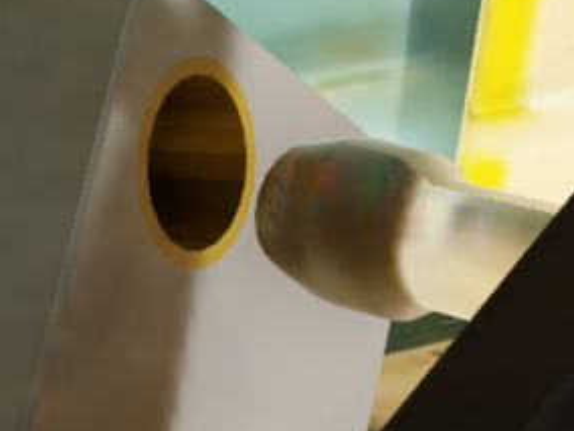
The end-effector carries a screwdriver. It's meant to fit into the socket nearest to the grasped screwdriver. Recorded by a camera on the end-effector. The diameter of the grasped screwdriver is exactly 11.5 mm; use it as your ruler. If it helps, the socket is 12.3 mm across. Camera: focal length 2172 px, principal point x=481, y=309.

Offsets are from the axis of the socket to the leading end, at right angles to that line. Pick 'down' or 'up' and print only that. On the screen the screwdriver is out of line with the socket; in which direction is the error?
down

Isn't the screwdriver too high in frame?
No

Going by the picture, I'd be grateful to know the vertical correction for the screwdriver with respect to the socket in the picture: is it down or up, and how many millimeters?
Up, 2.7 mm

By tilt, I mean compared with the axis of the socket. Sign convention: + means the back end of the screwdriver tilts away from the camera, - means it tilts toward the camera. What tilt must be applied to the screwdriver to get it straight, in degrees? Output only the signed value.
+16

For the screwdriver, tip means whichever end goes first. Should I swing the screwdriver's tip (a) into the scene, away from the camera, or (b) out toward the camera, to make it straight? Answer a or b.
b

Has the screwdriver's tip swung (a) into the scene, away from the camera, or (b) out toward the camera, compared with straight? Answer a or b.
a

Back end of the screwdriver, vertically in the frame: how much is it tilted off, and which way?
8°, down

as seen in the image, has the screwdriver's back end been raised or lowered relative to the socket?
it's been lowered.
